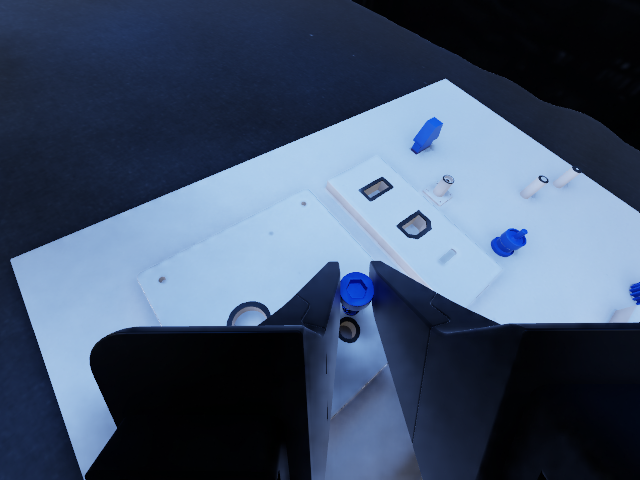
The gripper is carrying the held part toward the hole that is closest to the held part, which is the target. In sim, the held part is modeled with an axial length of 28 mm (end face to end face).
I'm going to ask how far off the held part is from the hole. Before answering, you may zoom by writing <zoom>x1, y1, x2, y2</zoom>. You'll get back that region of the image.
<zoom>290, 260, 390, 360</zoom>
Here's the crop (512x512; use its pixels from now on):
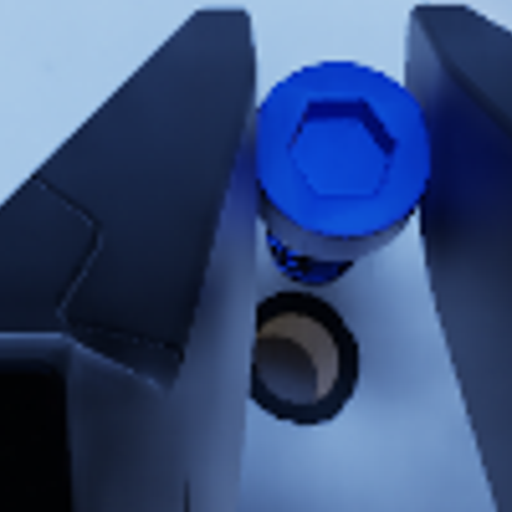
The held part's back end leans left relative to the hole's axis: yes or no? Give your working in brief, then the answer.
Leading end at [313, 237]
20 mm back along its center line: [329, 176]
If it were straight, that would be at [373, 159]
The difference has a component of 44.2 px left
At about 12.94 px/mm, that's 44.2 / 12.94 = 3.4 mm
Its back end leans asin(3.4 / 20) = 10° that way, so its leading end points right
Final answer: yes
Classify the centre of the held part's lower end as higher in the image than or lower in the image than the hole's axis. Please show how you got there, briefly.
Leading end at [313, 237], hole at [297, 357]
Gap along the axis ≈ 21.8 mm
Pushed straight in, it lands at [263, 301]
Its miss has a component of 54.5 px up in the image
Scale that way ≈ 10.16 px/mm
Offset = 54.5 / 10.16 = 5.4 mm
Final answer: higher
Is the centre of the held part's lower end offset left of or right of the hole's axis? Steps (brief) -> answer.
Leading end at [313, 237], hole at [297, 357]
Gap along the axis ≈ 21.8 mm
Pushed straight in, it lands at [263, 301]
Its miss has a component of 31.2 px left
Scale that way ≈ 9.8 px/mm
Offset = 31.2 / 9.8 = 3.2 mm
Final answer: left
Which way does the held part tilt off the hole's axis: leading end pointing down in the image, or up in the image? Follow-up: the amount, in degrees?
4 degrees up
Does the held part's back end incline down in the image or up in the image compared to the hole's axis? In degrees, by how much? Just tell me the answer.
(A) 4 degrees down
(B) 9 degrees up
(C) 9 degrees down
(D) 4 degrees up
A
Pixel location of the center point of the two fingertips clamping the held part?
[309, 72]
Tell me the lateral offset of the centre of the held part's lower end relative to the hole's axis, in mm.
6.2
